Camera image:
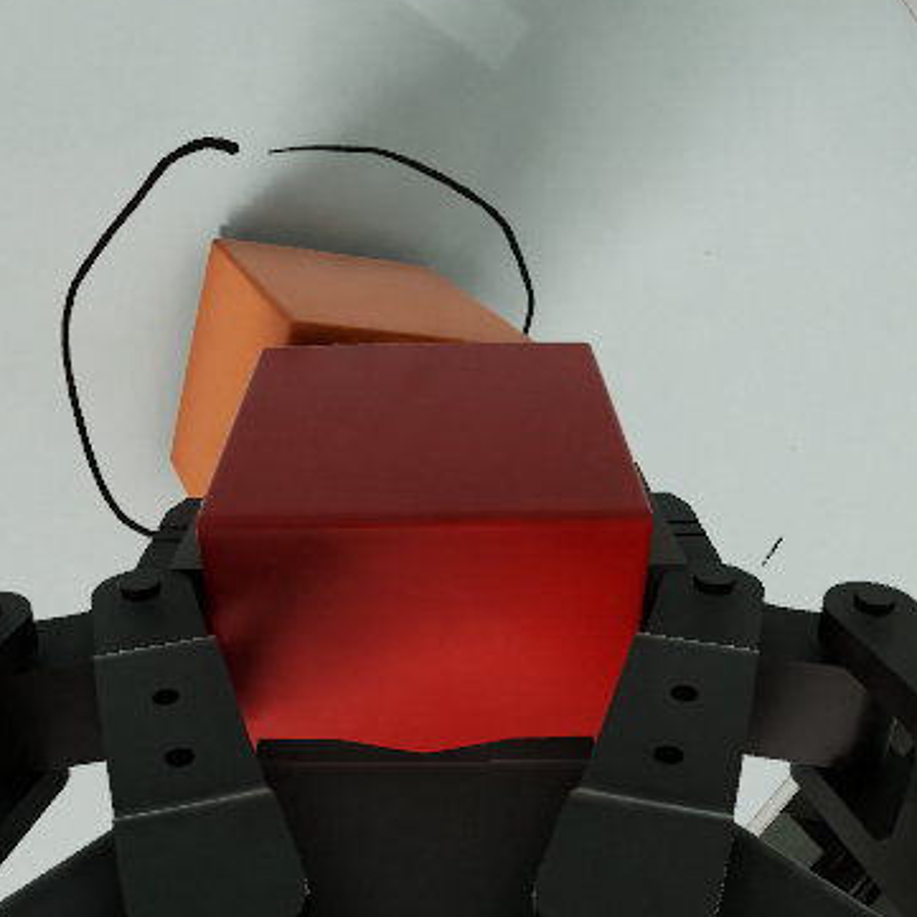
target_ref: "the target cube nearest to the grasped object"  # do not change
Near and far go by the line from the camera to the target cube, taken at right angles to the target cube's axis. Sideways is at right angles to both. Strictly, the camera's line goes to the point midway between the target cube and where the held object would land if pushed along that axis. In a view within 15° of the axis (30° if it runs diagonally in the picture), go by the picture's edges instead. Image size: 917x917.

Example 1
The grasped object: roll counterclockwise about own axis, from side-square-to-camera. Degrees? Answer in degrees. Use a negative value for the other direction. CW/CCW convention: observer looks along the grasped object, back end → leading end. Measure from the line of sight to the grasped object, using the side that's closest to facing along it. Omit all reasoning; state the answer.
1
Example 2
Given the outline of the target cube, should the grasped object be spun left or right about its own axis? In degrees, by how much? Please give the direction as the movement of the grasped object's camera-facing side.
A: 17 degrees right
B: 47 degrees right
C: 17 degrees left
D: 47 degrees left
A
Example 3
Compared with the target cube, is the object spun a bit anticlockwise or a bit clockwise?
anticlockwise
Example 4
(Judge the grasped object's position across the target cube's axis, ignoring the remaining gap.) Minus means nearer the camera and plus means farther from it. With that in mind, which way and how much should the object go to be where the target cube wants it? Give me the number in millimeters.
+4 mm
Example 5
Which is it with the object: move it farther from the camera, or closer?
Move it farther from the camera, 4 mm.
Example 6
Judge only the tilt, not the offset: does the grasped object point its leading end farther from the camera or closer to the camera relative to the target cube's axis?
Farther
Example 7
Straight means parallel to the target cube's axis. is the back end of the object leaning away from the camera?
no
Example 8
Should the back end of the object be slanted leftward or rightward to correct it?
It should be slanted rightward.
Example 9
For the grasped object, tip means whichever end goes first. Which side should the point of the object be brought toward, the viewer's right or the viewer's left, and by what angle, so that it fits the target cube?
The viewer's left, 20°
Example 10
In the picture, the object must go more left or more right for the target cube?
More left
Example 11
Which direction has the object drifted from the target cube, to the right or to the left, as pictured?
It has drifted to the right.
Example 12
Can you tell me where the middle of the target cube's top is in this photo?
(395, 472)
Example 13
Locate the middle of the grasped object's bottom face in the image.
(428, 484)
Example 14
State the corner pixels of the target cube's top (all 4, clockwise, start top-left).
(292, 323), (554, 354), (476, 589), (233, 594)
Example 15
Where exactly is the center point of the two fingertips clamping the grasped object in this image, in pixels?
(428, 531)
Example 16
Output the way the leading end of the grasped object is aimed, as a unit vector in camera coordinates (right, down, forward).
[0.03, -0.51, 0.86]
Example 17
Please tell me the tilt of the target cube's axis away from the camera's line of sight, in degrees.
38
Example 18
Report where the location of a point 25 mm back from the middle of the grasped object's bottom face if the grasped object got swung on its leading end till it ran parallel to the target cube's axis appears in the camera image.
(504, 567)
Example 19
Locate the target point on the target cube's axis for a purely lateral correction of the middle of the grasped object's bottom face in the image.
(427, 508)
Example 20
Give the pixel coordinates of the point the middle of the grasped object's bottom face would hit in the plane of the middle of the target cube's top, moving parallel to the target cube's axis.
(396, 449)
